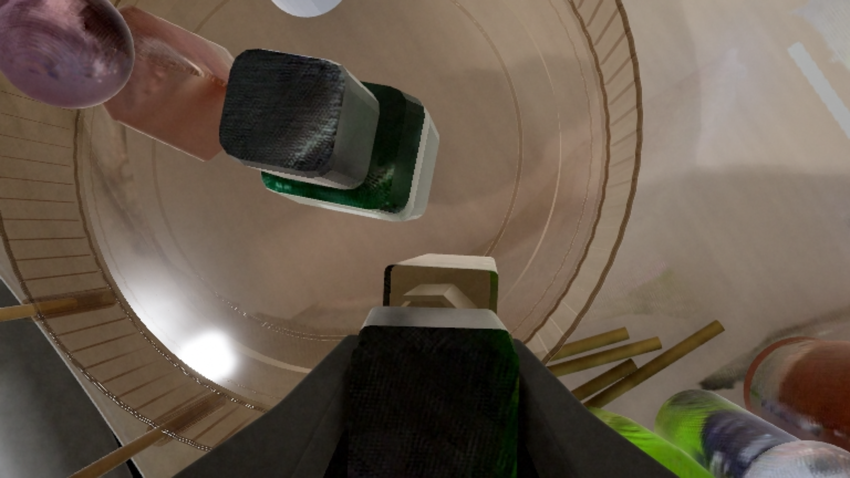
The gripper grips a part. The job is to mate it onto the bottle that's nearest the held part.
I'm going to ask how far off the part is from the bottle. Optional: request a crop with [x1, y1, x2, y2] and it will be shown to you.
[350, 218, 610, 478]
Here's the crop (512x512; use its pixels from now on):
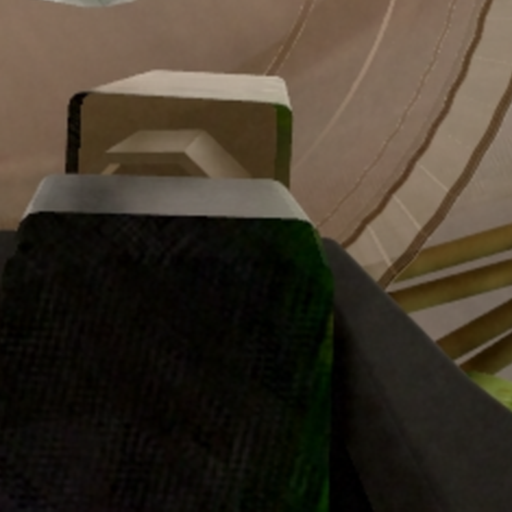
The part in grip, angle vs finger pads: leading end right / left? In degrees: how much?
0 deg
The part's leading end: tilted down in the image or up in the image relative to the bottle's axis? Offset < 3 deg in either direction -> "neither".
neither
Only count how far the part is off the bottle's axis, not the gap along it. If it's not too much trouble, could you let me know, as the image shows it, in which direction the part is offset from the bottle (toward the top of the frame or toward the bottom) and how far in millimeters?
Toward the bottom of the frame, 6.9 mm
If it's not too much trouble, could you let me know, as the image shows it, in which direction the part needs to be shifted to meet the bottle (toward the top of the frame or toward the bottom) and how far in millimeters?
Toward the top of the frame, 6.9 mm
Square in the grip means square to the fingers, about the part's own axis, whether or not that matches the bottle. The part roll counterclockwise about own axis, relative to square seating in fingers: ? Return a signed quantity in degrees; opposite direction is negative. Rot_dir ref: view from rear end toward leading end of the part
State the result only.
0
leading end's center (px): x=159, y=317
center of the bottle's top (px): x=146, y=248
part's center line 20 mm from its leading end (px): x=162, y=368
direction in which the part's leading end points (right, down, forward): [0.00, 0.01, 1.00]
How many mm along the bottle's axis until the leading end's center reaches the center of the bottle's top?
Unclear from nearly end-on: roughly 0 to 10 mm. A side view would settle it.
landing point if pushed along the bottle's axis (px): x=163, y=309
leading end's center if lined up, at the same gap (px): x=142, y=254
